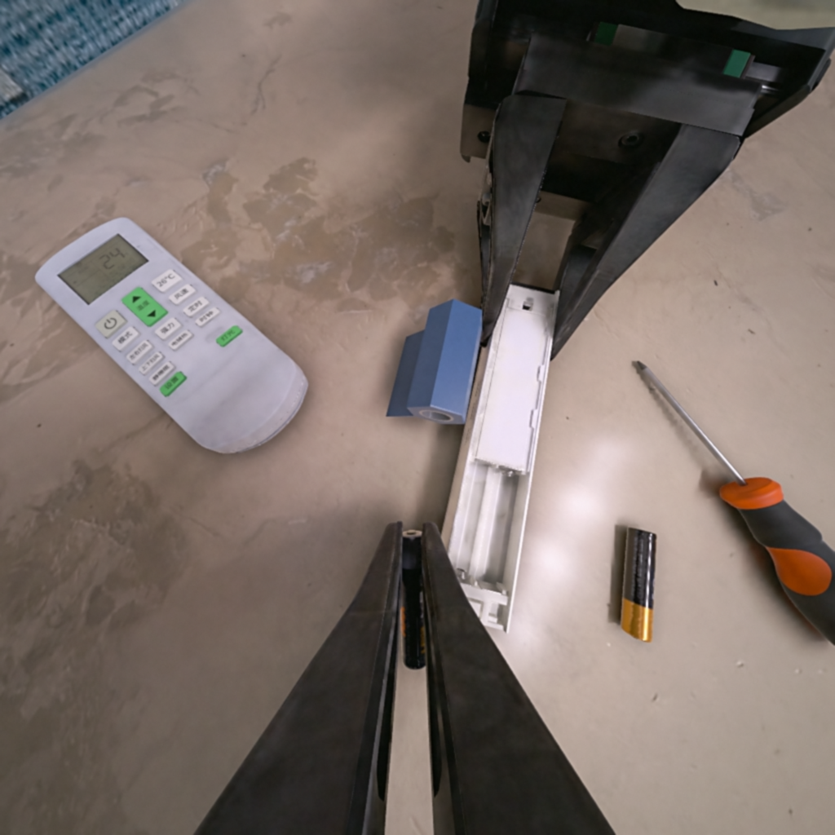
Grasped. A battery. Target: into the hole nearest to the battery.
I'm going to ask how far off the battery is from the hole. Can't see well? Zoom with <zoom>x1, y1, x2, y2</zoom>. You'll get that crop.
<zoom>240, 350, 560, 670</zoom>
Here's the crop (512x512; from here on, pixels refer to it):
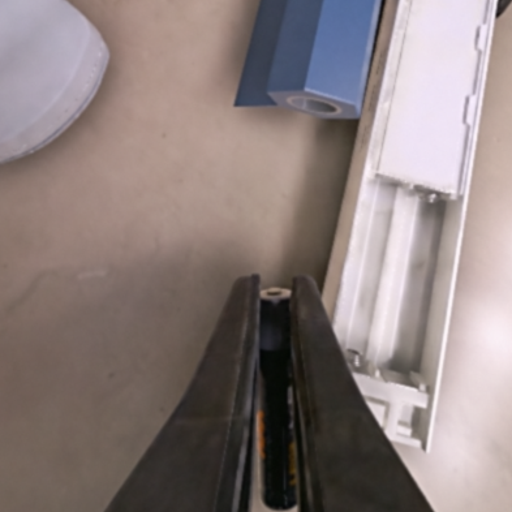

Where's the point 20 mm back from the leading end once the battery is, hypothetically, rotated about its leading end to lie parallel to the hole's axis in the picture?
[255, 377]

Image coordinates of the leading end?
[274, 289]

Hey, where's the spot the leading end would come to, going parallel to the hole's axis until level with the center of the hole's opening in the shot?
[311, 109]

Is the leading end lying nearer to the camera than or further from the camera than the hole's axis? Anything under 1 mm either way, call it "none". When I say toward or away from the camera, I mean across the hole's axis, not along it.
Further

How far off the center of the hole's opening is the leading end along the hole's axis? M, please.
0.0472 m

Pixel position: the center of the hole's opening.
[313, 105]

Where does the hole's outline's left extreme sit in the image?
[290, 100]

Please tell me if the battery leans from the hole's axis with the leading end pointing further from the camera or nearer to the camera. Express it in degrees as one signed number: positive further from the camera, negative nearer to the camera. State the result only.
-2

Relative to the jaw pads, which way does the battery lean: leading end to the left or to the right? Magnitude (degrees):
Left, 2 degrees

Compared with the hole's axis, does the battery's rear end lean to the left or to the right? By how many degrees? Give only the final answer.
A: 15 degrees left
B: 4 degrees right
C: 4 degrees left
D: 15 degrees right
D

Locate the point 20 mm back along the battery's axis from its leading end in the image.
[277, 378]

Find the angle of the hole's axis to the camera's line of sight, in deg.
76 degrees

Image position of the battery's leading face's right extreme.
[294, 288]

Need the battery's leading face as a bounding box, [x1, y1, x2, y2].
[253, 284, 294, 294]

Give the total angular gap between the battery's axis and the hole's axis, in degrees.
15 degrees
